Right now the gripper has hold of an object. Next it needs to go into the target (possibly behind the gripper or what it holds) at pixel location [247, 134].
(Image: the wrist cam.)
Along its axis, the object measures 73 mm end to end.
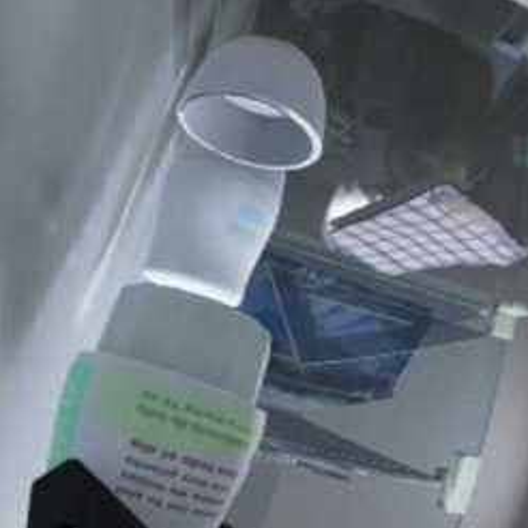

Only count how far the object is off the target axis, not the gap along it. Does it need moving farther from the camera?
Yes.

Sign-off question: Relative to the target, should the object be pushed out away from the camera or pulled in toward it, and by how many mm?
Out away from the camera, 15.8 mm

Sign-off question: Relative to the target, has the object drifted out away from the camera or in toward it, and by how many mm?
In toward the camera, 15.8 mm

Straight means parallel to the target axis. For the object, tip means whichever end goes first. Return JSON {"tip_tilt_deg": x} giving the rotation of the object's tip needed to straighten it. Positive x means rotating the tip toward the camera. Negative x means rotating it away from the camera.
{"tip_tilt_deg": 12}

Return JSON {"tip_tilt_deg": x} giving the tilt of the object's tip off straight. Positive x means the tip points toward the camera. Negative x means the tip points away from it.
{"tip_tilt_deg": -12}

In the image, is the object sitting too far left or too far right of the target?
Right
